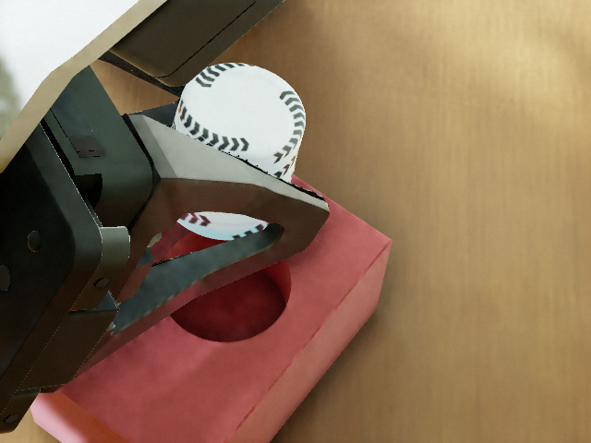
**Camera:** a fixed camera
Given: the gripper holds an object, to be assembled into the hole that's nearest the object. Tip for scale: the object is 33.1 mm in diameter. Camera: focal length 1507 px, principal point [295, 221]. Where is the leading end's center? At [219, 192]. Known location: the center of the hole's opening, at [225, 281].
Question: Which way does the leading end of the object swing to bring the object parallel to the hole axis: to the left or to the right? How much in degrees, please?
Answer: 10° right
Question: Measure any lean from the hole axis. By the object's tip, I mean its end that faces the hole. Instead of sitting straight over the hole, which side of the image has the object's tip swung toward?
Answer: Left
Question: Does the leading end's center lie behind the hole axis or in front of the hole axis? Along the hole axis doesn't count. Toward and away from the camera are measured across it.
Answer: Behind
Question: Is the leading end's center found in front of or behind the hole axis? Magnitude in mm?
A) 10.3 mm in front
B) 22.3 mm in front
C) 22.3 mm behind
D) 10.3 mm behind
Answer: C
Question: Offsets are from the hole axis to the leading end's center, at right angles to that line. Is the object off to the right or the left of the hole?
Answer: It's off to the left.
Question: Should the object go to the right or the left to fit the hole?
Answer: It should go to the right.
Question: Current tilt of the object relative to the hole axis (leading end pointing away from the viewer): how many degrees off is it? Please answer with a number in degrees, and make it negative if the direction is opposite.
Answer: -9
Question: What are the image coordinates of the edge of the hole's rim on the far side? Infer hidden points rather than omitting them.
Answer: [226, 223]
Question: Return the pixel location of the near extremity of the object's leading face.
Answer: [219, 242]
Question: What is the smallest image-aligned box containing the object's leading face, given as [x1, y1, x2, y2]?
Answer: [157, 144, 280, 243]
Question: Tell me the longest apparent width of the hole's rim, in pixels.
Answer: 132
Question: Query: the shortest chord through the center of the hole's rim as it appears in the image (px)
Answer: 118
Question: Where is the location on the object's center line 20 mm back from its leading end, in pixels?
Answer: [234, 143]
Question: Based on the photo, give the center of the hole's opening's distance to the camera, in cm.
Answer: 38.7 cm
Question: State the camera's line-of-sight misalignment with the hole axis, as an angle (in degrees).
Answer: 26
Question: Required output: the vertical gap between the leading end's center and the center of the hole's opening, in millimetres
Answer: 7.0
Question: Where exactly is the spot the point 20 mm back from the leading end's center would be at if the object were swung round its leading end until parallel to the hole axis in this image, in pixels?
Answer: [220, 152]
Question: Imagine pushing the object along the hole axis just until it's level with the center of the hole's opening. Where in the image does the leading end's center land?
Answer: [219, 205]
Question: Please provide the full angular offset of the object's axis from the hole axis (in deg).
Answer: 13
